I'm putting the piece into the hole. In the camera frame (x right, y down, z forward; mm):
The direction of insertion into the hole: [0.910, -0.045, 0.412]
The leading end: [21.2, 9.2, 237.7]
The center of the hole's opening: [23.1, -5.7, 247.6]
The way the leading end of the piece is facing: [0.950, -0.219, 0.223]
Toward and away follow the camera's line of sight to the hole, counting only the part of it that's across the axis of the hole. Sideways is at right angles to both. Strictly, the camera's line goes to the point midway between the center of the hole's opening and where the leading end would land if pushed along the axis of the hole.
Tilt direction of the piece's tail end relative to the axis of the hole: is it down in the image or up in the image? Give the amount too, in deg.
down, 10°

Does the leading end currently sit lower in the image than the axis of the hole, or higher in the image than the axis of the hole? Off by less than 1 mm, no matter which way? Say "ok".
lower

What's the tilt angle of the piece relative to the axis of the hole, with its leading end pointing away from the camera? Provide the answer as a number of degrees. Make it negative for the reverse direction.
-11

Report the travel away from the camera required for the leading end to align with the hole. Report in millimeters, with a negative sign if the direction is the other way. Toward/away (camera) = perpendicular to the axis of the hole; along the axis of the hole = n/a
8
